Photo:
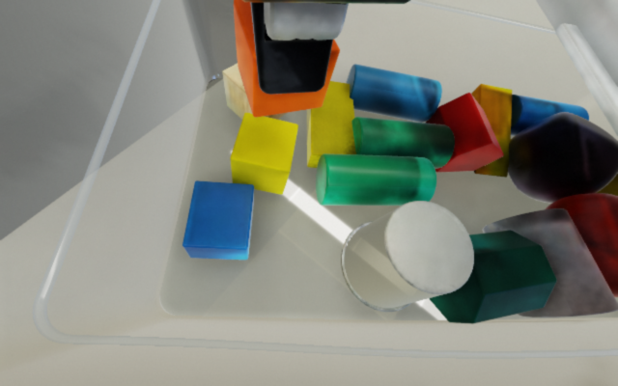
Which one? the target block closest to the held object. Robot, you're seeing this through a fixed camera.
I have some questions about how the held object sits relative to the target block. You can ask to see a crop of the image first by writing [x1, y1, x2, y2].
[180, 50, 390, 260]
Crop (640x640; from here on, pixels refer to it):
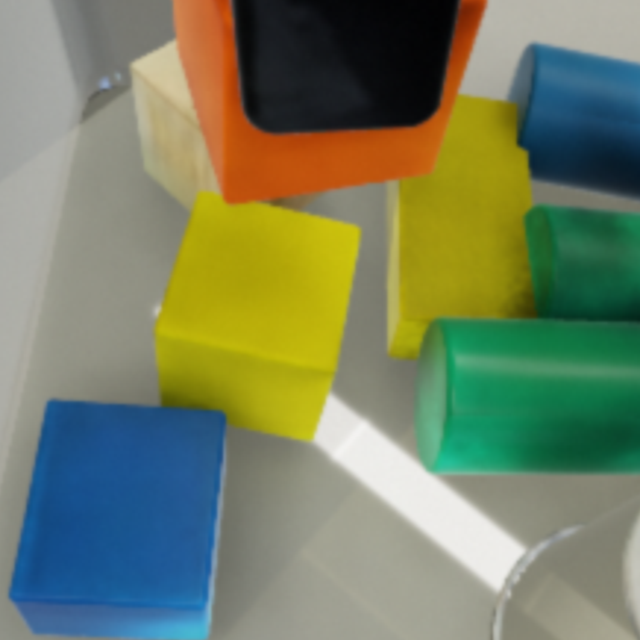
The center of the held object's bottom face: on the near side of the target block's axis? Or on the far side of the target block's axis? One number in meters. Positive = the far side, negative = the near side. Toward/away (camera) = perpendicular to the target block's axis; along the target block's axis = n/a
0.0081
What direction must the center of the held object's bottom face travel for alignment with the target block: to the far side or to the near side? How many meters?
near side, 0.0081 m
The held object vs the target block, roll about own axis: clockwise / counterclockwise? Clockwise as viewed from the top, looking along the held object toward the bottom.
counterclockwise
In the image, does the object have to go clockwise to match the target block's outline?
Yes.
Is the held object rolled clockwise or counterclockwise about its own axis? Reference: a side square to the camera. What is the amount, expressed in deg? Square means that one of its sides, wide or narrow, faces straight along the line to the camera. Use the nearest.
counterclockwise, 21.4°
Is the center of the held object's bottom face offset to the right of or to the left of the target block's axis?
right
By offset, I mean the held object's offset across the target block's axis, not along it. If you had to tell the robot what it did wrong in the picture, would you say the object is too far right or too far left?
I'd say it's too far right.
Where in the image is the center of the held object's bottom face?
x=303, y=114
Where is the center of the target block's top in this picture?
x=263, y=273
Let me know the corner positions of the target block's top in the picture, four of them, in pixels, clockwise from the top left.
x=197, y=184, x=363, y=223, x=335, y=370, x=150, y=331
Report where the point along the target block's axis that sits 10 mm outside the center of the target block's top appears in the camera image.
x=266, y=235
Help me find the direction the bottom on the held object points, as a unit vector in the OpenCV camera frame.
[-0.18, 0.41, 0.90]
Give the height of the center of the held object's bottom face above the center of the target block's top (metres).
0.0276 m
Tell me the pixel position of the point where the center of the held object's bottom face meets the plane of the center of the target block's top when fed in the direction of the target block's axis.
x=291, y=237
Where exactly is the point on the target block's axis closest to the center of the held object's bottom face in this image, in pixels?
x=270, y=153
